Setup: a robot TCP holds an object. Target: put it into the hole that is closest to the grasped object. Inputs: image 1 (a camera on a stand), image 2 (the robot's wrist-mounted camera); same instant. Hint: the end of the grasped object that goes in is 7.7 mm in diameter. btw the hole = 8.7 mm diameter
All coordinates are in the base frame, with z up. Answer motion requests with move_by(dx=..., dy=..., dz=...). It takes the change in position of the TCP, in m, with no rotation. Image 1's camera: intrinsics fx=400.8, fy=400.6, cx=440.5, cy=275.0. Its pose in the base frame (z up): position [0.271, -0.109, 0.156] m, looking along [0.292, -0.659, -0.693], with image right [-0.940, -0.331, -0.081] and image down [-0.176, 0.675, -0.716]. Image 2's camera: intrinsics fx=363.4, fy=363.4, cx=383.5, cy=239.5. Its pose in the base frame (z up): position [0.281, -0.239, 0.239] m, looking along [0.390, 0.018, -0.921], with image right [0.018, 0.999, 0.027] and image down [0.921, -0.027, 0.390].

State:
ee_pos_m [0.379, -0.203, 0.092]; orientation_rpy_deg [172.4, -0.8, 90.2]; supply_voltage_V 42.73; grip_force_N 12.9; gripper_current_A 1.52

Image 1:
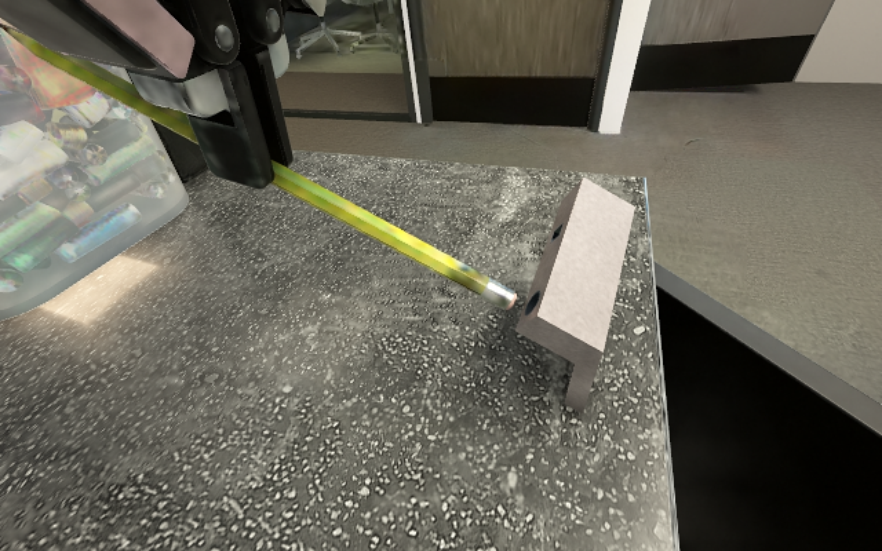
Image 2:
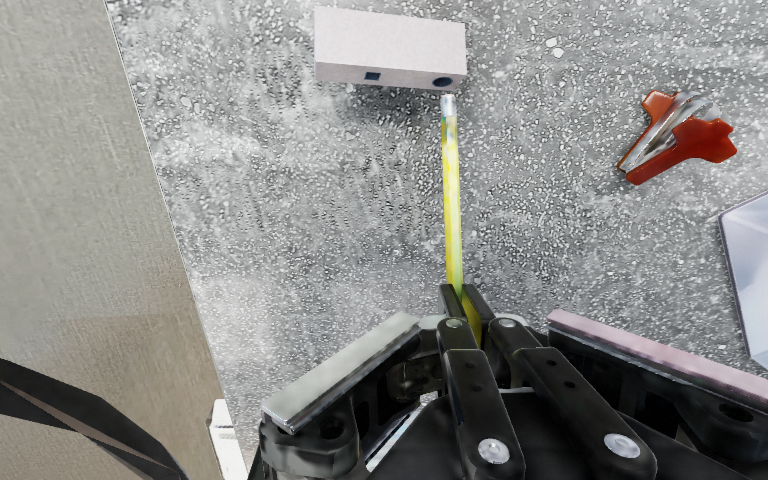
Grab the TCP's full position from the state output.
[0.379, -0.203, 0.092]

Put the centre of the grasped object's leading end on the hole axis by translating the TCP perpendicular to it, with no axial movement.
move_by(dx=-0.001, dy=-0.002, dz=0.001)
